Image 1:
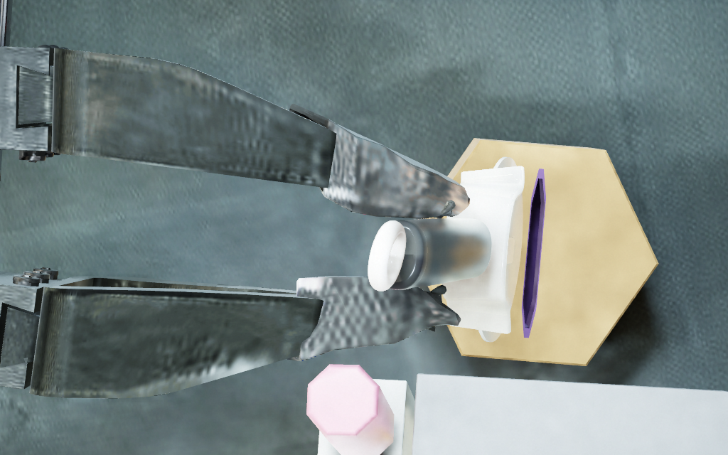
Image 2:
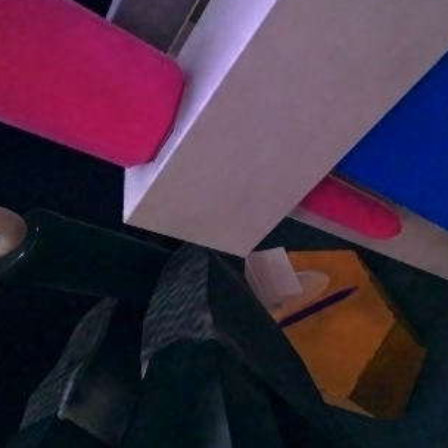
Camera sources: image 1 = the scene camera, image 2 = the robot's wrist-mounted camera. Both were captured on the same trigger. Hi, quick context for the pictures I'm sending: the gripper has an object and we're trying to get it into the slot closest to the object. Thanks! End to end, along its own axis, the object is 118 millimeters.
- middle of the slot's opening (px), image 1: (533, 253)
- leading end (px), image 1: (519, 247)
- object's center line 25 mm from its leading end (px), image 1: (495, 250)
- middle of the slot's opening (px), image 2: (312, 309)
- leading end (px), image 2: (295, 309)
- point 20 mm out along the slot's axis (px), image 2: (288, 288)
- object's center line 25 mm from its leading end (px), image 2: (265, 301)
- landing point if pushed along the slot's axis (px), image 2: (311, 323)
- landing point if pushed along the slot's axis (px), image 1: (515, 243)
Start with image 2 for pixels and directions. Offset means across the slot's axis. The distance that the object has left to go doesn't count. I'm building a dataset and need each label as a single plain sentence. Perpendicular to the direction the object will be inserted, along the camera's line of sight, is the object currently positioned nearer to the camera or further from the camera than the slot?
It is positioned nearer to the camera.
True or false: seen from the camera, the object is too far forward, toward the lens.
True
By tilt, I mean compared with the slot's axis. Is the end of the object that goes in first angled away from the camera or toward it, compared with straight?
away
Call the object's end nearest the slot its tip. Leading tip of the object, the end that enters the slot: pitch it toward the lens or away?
Toward the lens
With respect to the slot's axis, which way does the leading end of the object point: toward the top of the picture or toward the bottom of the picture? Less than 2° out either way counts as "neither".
up
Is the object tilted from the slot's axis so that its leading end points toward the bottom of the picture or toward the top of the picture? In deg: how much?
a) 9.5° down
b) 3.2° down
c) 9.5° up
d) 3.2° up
c
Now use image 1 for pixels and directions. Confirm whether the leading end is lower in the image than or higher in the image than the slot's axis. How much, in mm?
2.6 mm higher
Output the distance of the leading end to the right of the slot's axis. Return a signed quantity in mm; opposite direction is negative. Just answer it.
-4.6
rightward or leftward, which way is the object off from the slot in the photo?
leftward
